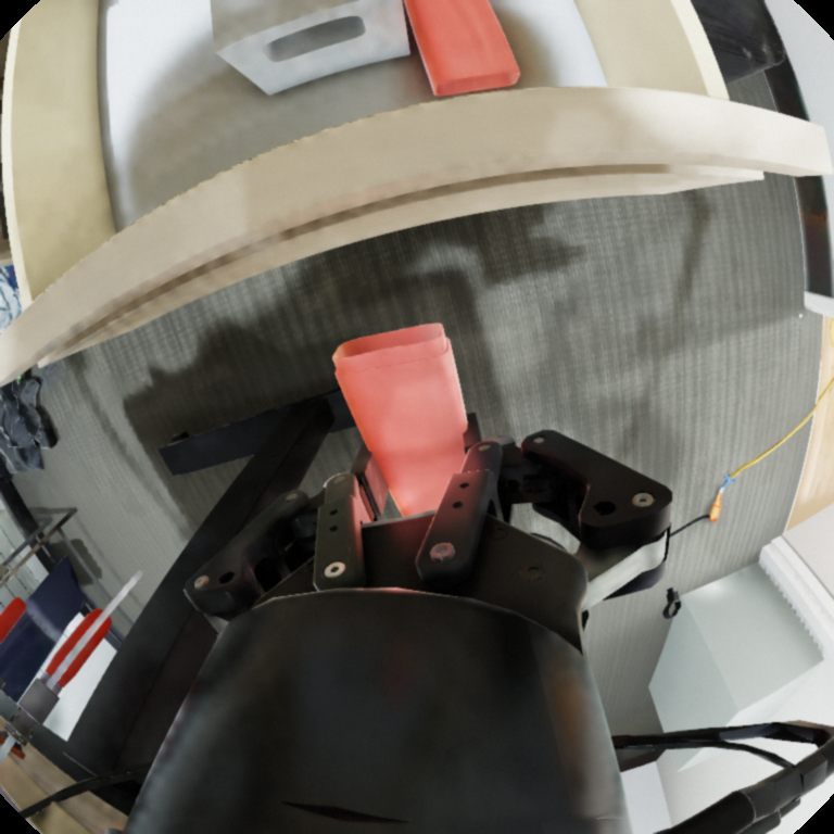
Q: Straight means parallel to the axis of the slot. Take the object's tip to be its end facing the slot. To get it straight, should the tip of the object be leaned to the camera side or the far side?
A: Lean it 11° to the far side.

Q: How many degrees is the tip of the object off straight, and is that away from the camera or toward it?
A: 11°, toward the camera

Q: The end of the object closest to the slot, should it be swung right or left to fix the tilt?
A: It should be swung right.

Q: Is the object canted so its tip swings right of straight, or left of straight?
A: Left

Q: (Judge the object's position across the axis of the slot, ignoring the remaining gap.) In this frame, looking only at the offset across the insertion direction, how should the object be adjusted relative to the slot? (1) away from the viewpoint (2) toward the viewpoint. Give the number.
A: 1

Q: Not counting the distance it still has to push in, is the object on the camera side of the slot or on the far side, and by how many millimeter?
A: On the camera side, 24.9 mm.

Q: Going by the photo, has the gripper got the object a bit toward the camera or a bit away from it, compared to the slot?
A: A bit toward the camera, 24.9 mm.
